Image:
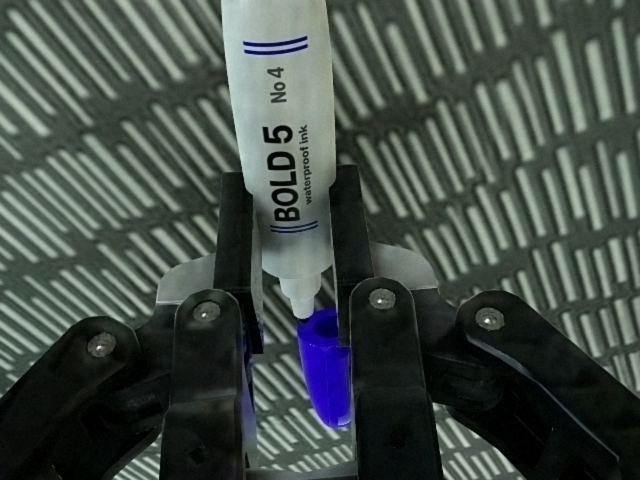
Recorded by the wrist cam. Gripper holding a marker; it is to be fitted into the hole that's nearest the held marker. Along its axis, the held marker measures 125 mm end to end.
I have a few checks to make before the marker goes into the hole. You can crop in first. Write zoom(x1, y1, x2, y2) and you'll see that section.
zoom(220, 230, 400, 410)
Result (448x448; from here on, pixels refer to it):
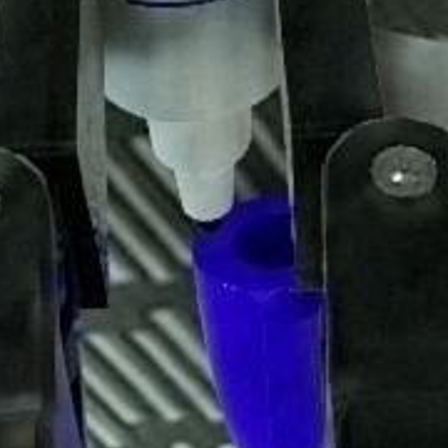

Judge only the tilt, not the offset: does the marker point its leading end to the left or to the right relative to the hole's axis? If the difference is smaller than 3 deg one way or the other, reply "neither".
neither

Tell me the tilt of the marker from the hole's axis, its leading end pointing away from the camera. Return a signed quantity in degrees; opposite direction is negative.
+13

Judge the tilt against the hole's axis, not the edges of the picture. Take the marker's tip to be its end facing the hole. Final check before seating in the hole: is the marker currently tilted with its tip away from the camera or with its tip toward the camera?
It is tilted with its tip 13° away from the camera.

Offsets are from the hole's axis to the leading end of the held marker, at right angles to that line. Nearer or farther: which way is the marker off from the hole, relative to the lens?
Nearer

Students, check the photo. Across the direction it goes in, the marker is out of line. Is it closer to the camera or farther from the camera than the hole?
Closer

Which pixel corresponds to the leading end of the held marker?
(210, 233)

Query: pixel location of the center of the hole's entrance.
(280, 241)

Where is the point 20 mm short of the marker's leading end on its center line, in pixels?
(202, 152)

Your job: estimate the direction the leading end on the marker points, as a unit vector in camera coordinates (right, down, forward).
[0.03, 0.57, 0.82]

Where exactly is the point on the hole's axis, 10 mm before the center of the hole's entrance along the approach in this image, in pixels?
(276, 187)

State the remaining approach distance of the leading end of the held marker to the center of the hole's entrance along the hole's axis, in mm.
3.9 mm

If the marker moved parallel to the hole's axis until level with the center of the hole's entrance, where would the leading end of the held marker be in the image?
(213, 254)

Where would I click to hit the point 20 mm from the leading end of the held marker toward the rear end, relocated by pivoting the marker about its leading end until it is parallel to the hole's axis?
(197, 120)
